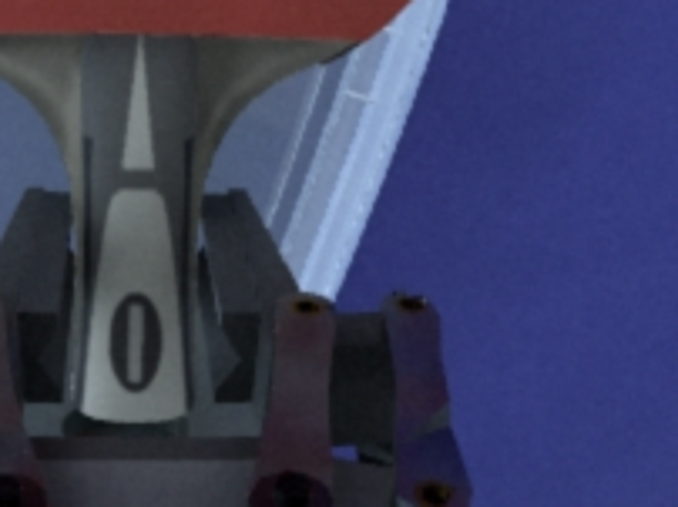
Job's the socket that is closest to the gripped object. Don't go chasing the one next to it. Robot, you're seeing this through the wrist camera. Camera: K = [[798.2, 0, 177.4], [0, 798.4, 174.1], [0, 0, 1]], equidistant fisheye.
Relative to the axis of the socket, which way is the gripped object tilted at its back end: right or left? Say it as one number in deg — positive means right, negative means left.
0
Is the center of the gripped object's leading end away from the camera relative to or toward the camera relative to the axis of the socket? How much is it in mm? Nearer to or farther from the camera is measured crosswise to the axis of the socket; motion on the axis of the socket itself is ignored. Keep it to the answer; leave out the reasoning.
Toward, 2 mm
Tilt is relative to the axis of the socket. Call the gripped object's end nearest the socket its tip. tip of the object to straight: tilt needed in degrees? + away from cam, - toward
-4°
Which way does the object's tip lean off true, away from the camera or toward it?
Away
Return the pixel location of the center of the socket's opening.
[125, 426]
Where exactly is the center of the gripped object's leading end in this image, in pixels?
[134, 395]
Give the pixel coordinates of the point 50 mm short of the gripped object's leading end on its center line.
[136, 233]
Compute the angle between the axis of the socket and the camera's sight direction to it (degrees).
52 degrees
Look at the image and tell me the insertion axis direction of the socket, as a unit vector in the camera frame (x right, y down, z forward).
[-0.03, 0.94, 0.34]
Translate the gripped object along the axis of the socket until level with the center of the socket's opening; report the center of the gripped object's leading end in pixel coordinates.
[134, 429]
